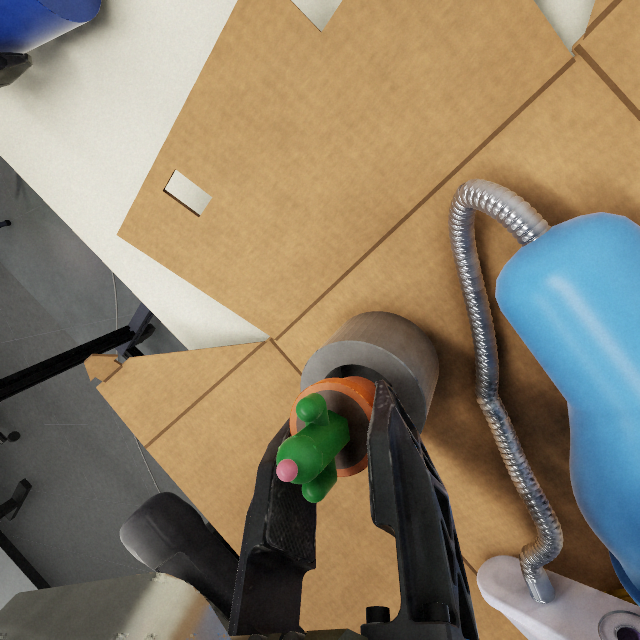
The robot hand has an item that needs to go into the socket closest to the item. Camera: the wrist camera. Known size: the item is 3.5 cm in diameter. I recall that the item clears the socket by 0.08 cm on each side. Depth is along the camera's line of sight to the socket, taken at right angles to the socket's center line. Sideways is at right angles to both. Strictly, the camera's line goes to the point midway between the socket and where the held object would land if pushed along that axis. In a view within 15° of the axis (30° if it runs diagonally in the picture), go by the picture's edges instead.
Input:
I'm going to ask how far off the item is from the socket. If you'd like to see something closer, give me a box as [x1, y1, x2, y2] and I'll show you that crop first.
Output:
[180, 270, 550, 640]
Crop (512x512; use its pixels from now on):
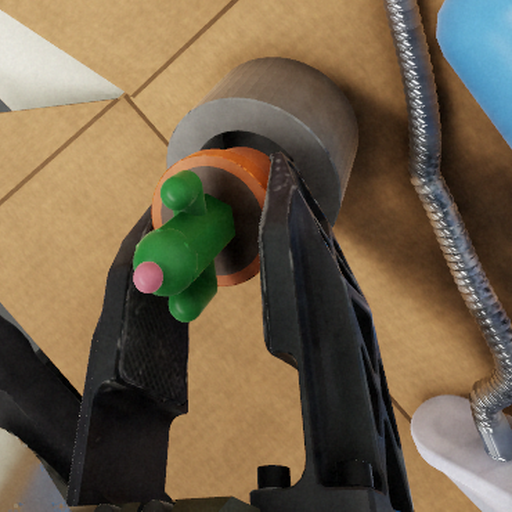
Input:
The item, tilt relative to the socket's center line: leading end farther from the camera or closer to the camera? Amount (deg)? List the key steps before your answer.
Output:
Leading end at [244, 189]
50 mm back along its center line: [175, 252]
If it were straight, that would be at [176, 306]
The difference has a component of 37.5 px closer to the camera
At about 3.05 px/mm, that's 37.5 / 3.05 = 12.3 mm
Its rear end leans asin(12.3 / 50) = 14° that way, so its leading end points farther from the camera
Final answer: farther, 14°
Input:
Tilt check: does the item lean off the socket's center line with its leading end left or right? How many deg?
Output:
right, 7°
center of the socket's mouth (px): [247, 182]
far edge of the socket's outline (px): [225, 220]
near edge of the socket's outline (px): [272, 140]
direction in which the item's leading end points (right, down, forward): [0.40, -0.07, 0.91]
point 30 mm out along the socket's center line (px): [212, 240]
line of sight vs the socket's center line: 37°
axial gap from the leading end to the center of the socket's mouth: 4.2 mm
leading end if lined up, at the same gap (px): [243, 189]
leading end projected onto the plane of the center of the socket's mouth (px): [249, 182]
